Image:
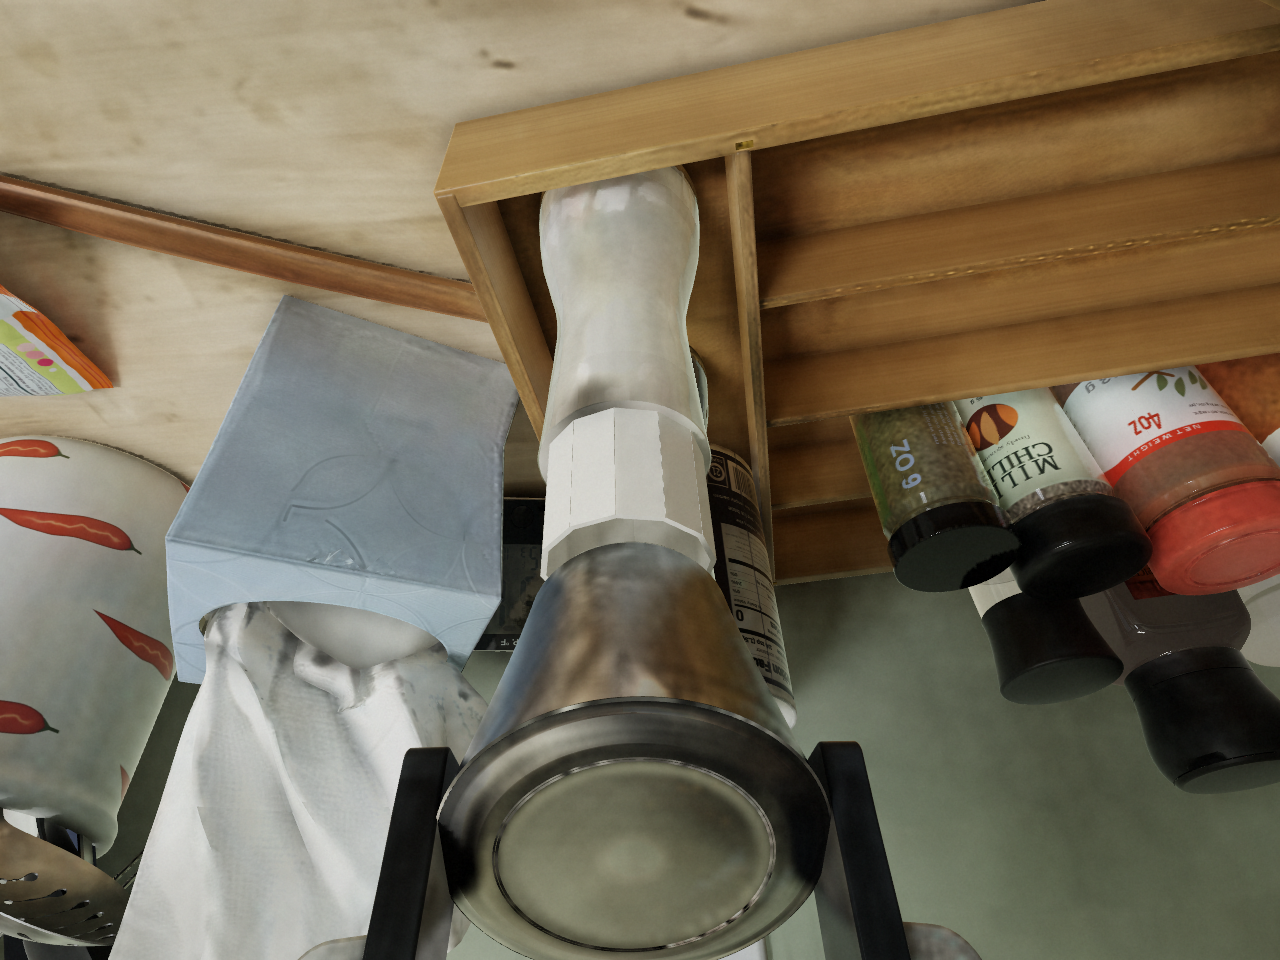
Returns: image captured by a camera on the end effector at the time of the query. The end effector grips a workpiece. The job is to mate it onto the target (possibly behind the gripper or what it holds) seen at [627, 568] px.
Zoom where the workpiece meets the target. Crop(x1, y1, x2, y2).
crop(290, 240, 1010, 960)
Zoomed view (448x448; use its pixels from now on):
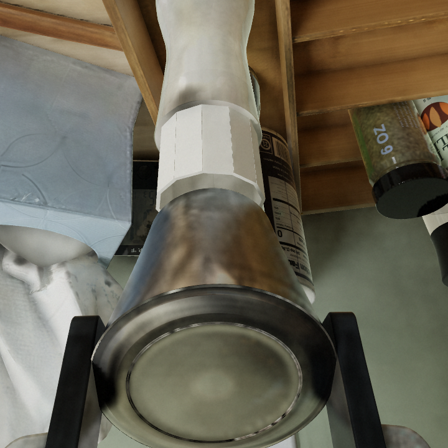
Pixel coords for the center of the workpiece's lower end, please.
(211, 241)
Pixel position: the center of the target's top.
(210, 204)
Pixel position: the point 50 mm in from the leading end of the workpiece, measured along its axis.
(214, 351)
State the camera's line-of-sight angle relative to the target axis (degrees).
57 deg
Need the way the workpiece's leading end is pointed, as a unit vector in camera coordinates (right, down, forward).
[-0.03, -0.42, 0.91]
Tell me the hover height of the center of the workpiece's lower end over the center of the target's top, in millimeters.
11.9 mm
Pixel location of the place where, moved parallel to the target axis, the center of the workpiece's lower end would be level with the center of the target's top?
(210, 215)
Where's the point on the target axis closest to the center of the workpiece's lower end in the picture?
(211, 230)
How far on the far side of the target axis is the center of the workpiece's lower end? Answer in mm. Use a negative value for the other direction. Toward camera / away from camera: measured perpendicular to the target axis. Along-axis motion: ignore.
8.1
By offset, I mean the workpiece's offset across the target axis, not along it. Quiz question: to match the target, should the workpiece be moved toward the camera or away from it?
Toward it
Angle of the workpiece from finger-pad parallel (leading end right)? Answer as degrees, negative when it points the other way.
0
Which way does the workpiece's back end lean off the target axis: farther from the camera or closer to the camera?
closer
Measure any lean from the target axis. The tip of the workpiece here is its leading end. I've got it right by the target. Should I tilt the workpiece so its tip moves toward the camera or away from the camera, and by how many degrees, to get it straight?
Tip toward the camera, 25°
